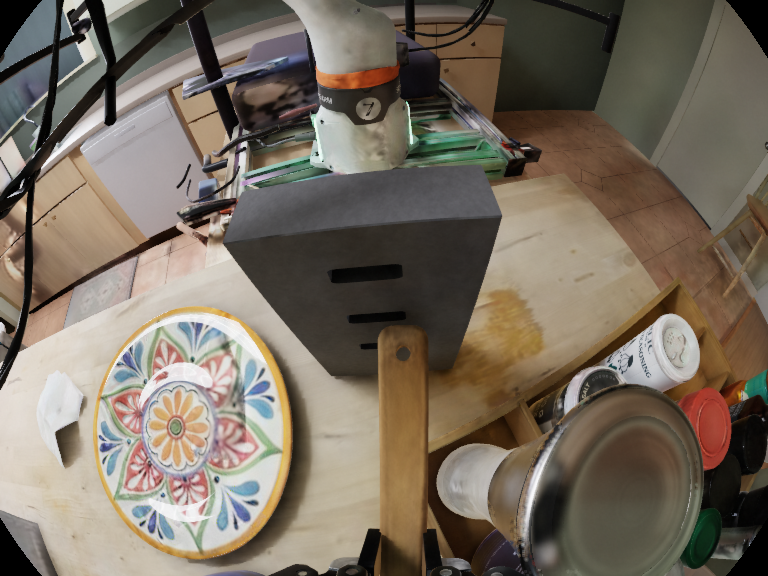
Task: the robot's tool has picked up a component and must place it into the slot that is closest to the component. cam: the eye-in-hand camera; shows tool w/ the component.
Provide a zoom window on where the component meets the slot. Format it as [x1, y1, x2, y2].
[290, 260, 560, 530]
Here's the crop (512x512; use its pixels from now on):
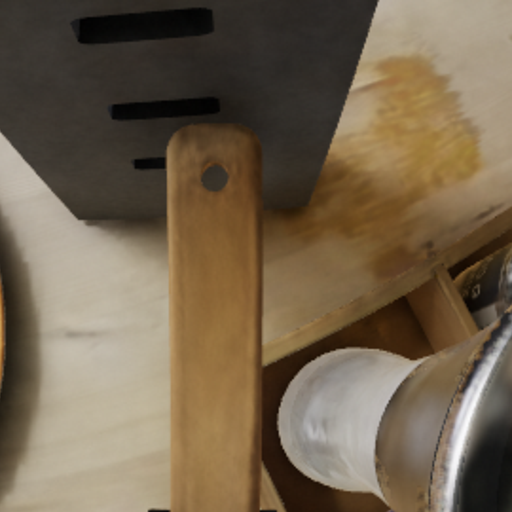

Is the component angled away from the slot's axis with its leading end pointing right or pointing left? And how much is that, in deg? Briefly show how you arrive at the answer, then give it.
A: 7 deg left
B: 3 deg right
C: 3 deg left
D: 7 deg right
Leading end at [214, 126]
50 mm back along its center line: [214, 303]
If it were straight, that would be at [225, 301]
The difference has a component of 9.8 px left
At about 3.84 px/mm, that's 9.8 / 3.84 = 2.6 mm
Its tail end leans asin(2.6 / 50) = 3° that way, so its leading end points right
Answer: B

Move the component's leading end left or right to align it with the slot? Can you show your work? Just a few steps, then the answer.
Leading end at [214, 126], slot at [163, 109]
Gap along the axis ≈ 6.4 mm
Pushed straight in, it lands at [212, 106]
Its miss has a component of 48.7 px right
Scale that way ≈ 3.43 px/mm
Offset = 48.7 / 3.43 = 14.2 mm
Answer: left

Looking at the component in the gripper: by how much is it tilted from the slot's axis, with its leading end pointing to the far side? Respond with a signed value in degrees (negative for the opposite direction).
-8

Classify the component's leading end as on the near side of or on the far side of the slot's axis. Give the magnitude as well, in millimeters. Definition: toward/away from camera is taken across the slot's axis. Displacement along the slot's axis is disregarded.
0.6 mm to the near side
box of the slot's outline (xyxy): [105, 96, 220, 121]
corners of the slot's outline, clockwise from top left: [105, 104], [218, 96], [220, 113], [113, 121]
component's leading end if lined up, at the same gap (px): [164, 129]
